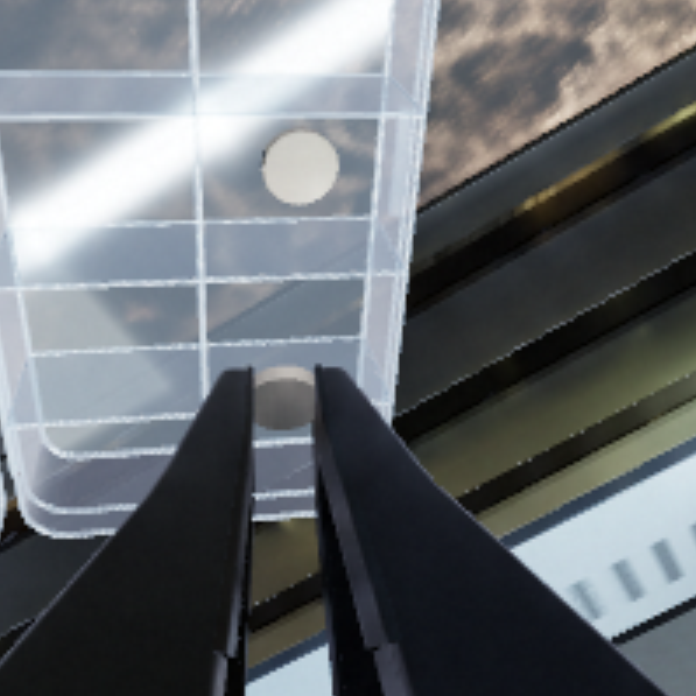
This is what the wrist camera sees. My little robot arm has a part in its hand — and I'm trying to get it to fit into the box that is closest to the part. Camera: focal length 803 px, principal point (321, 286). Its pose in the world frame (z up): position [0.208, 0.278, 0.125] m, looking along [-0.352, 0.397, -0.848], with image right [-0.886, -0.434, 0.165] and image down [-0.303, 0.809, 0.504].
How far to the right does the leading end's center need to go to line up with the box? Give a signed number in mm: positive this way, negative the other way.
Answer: +4

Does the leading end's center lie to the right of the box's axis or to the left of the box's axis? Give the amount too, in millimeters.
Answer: 4 mm left

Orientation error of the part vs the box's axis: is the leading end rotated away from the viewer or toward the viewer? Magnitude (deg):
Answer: 11° toward
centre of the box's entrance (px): (303, 345)
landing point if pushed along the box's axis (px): (278, 362)
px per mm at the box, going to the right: 6.4
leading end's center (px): (282, 386)
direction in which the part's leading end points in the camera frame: [-0.08, -0.67, 0.73]

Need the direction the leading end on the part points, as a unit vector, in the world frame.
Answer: [0.01, -0.22, -0.98]

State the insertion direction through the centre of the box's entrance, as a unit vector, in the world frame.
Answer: [0.00, 0.00, -1.00]
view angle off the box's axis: 36°
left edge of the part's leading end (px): (243, 391)

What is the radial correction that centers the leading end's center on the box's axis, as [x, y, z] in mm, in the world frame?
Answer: [-2.5, -4.3, 0.0]
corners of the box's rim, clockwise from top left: (205, 283), (403, 274), (389, 399), (209, 412)

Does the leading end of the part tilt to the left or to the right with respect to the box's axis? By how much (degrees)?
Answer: 7° right

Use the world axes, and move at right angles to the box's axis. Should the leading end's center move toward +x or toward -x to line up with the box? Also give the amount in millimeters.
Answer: 2 mm -x
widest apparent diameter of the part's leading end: 79 px
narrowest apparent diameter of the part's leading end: 51 px

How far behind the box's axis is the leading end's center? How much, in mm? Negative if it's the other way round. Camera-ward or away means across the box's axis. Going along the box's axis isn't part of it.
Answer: +2
